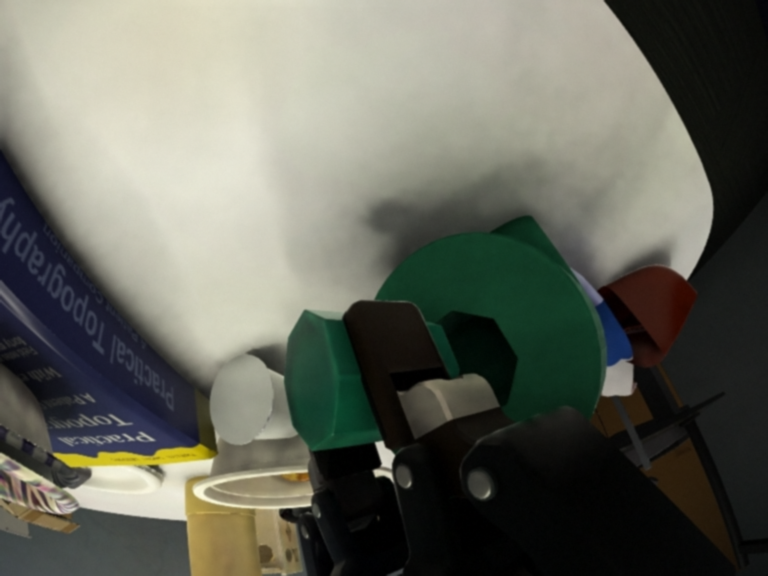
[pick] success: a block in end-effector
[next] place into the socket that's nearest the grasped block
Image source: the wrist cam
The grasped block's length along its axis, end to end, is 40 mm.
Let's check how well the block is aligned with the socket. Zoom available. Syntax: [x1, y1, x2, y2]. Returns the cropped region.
[270, 170, 630, 530]
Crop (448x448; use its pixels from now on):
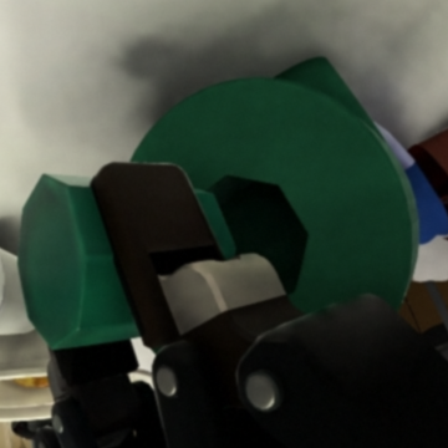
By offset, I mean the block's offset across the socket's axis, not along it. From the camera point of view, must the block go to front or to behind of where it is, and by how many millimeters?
To front, 10.1 mm
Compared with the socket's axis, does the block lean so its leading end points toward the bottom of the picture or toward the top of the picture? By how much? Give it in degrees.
down, 6 degrees
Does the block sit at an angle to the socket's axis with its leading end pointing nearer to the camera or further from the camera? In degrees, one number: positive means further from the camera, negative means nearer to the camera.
-17
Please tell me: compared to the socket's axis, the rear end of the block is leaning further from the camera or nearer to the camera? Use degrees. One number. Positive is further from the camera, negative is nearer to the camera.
17
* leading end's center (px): (183, 255)
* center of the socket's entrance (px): (238, 245)
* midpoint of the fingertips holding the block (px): (97, 215)
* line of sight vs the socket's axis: 26 degrees
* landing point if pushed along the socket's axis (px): (207, 250)
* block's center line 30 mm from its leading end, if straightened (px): (107, 267)
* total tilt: 18 degrees
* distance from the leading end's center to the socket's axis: 10.2 mm
